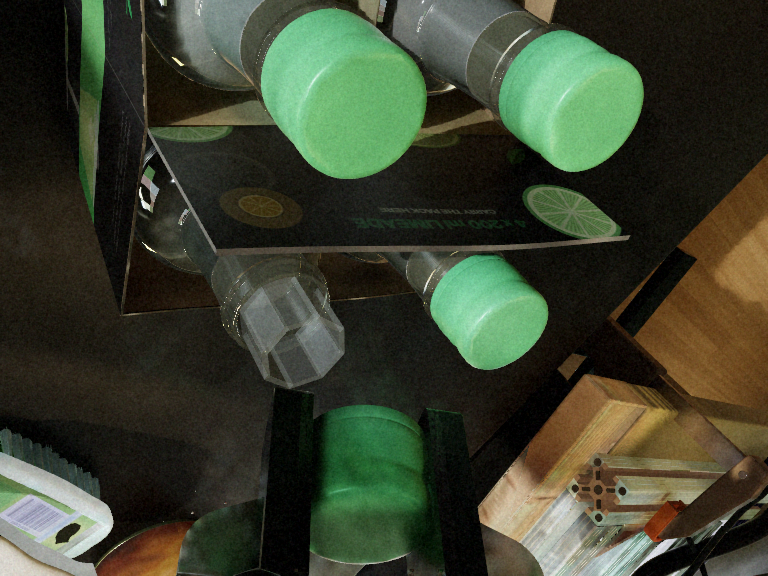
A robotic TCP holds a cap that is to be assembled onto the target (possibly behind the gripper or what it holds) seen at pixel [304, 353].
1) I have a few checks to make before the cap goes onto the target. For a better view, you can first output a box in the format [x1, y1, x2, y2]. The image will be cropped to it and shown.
[240, 216, 600, 576]
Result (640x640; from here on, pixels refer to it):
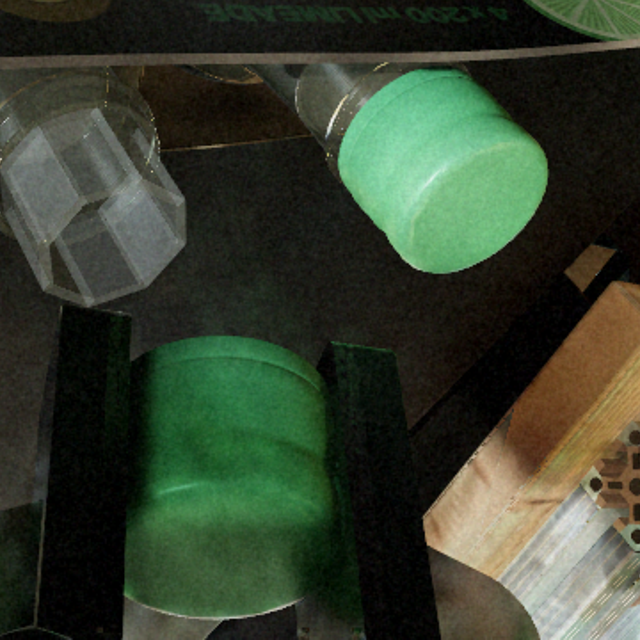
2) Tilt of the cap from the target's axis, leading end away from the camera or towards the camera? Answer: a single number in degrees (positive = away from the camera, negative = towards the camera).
8
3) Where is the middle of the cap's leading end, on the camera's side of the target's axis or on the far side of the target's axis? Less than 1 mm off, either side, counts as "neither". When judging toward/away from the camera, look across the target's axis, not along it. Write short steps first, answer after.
Leading end at (217, 408), target at (114, 244)
Gap along the axis ≈ 25.7 mm
Pushed straight on, it lands at (129, 256)
Its miss has a component of 18.0 px away from the camera
Scale that way ≈ 5.37 px/mm
Offset = 18.0 / 5.37 = 3.4 mm
Answer: Far side
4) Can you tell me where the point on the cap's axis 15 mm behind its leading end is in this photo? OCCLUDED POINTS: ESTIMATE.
(219, 527)
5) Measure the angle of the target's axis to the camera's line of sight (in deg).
48°
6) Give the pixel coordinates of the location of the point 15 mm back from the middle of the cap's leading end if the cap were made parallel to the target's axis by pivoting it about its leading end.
(279, 515)
